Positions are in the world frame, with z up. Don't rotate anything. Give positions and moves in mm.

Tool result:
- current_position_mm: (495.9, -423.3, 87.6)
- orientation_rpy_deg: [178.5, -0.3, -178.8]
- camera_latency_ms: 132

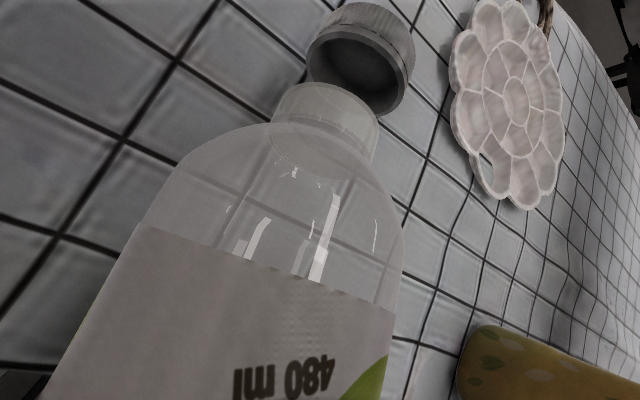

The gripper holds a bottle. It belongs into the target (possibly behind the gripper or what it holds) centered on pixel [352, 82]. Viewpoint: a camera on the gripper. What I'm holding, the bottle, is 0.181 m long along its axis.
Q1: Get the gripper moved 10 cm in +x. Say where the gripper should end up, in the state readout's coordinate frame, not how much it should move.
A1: (595.9, -423.3, 87.6)
